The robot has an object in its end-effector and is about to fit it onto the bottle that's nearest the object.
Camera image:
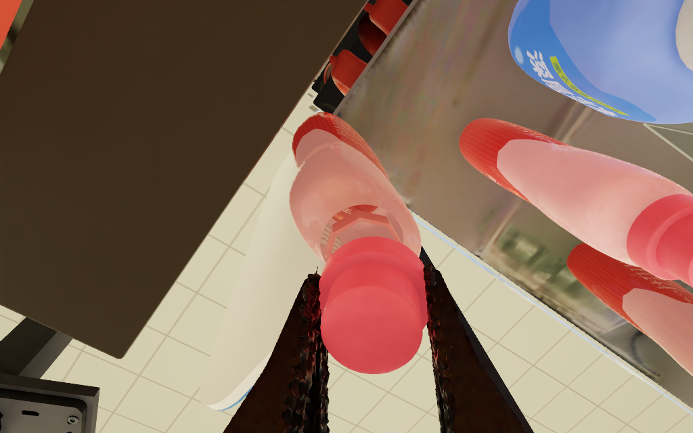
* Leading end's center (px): (374, 287)
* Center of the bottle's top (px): (364, 253)
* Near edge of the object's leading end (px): (361, 237)
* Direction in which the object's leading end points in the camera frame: [0.10, -0.28, 0.95]
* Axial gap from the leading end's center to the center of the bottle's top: 26 mm
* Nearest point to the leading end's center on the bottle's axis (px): (374, 288)
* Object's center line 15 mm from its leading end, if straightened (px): (382, 314)
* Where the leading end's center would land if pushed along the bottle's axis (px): (364, 252)

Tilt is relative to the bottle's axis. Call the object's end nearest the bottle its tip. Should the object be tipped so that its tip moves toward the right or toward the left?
Its tip should move toward the left.

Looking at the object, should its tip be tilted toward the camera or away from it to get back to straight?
toward

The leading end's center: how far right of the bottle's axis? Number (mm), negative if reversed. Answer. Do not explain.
0

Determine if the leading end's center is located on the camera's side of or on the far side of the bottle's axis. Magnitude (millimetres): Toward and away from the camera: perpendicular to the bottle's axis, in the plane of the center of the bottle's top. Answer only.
0 mm
